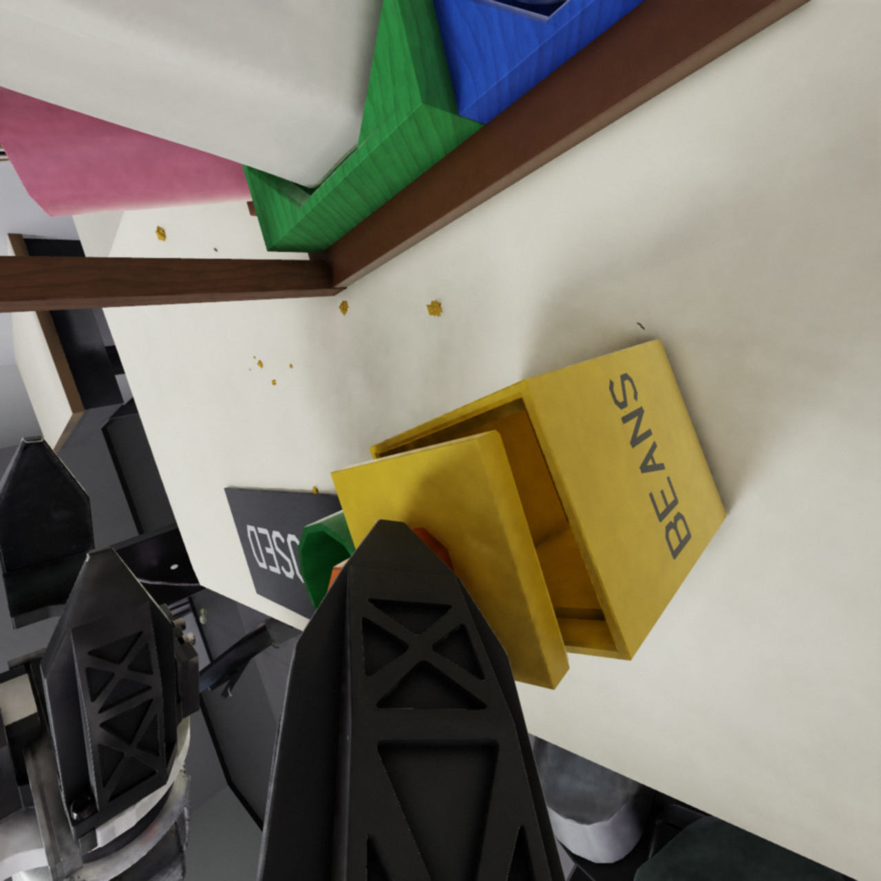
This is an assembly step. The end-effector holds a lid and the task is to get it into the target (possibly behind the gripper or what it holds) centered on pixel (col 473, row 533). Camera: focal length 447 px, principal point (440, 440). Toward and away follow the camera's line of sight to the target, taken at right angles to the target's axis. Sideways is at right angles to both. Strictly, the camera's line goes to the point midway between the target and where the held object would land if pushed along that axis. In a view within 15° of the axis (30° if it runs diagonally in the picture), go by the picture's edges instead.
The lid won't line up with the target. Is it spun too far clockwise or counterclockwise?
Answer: It's spun 5° too far clockwise.
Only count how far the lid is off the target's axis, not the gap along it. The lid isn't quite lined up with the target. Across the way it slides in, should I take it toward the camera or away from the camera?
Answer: toward
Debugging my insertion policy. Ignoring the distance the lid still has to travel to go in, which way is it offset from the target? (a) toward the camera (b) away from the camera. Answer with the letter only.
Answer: b
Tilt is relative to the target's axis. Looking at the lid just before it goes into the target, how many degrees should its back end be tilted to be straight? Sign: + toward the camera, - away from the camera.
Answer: -3°
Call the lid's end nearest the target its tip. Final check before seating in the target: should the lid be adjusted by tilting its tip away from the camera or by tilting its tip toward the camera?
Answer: It should be adjusted by tilting its tip 3° toward the camera.
